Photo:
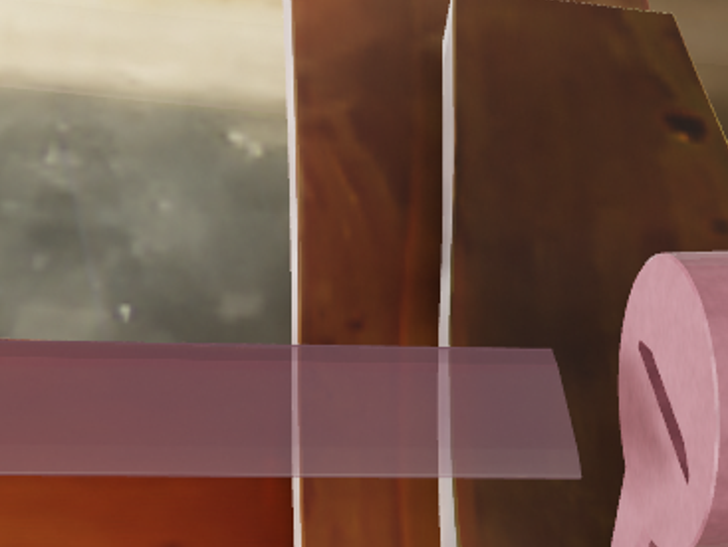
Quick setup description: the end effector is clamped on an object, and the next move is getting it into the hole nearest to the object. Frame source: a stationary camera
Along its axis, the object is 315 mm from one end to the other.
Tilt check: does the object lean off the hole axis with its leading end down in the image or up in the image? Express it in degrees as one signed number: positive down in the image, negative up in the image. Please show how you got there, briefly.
Leading end at (566, 410)
50 mm back along its center line: (314, 407)
If it were straight, that would be at (316, 421)
The difference has a component of 14.4 px up in the image
At about 5.23 px/mm, that's 14.4 / 5.23 = 2.8 mm
Its back end leans asin(2.8 / 50) = 3° that way, so its leading end points down in the image
Final answer: 3
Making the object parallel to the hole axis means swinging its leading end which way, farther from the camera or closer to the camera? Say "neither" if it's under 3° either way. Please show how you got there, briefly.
If it were straight, the object would be seen about 73° from end-on
It's seen about 75° from end-on
Its back end leans 75 - 73 = 2° farther from the camera, so its leading end points closer to the camera
Final answer: neither
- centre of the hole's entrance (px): (664, 405)
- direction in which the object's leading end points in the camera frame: [0.97, 0.03, 0.25]
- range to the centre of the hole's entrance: 63.7 cm
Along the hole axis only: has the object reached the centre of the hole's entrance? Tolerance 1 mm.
no
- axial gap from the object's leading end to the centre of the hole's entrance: 21.0 mm
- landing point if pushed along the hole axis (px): (667, 405)
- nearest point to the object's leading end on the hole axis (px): (563, 409)
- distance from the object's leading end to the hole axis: 1.9 mm
